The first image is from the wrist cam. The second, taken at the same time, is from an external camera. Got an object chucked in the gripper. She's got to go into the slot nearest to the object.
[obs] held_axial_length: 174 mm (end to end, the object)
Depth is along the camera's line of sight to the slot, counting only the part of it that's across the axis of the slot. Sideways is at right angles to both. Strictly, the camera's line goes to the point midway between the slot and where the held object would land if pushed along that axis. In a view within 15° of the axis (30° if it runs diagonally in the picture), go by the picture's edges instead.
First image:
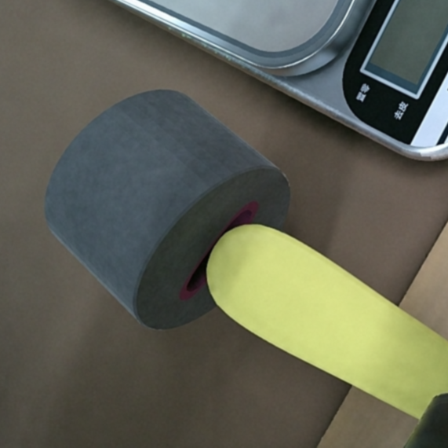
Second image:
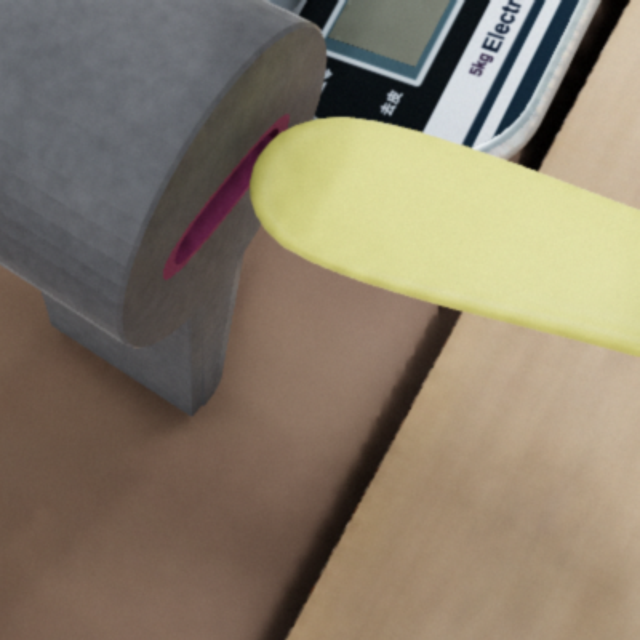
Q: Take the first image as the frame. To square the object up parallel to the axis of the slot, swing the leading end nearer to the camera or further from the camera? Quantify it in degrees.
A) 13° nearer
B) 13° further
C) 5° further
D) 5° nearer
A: D

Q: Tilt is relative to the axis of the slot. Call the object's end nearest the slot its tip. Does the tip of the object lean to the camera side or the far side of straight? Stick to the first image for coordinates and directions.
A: It leans to the far side, by 5°.

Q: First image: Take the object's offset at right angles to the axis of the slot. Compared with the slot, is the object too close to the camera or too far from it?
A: Too close

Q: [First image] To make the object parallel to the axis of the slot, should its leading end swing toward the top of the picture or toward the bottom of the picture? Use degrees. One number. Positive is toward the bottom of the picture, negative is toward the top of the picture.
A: -9

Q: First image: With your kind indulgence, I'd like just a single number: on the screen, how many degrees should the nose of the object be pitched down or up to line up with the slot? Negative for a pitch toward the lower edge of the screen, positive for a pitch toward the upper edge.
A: +9°
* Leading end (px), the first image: [214, 249]
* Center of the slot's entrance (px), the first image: [219, 251]
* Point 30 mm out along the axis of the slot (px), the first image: [303, 327]
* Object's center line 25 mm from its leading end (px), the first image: [295, 299]
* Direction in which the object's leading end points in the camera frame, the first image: [-0.81, -0.42, 0.41]
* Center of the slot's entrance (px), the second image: [228, 195]
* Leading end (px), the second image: [256, 162]
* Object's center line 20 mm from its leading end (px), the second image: [402, 209]
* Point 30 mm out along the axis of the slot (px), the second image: [418, 302]
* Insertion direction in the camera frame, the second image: [-0.78, -0.52, 0.36]
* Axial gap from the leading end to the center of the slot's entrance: 3 mm
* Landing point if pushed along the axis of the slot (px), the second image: [237, 151]
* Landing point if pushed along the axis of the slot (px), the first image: [205, 241]

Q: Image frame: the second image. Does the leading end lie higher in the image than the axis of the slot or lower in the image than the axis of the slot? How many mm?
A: 6 mm higher

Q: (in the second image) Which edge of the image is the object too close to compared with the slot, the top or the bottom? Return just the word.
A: top

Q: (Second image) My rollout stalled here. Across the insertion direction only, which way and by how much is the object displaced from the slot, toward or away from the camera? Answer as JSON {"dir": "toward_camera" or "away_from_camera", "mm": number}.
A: {"dir": "toward_camera", "mm": 7}

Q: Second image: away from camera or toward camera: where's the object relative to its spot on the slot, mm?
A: toward camera, 7 mm
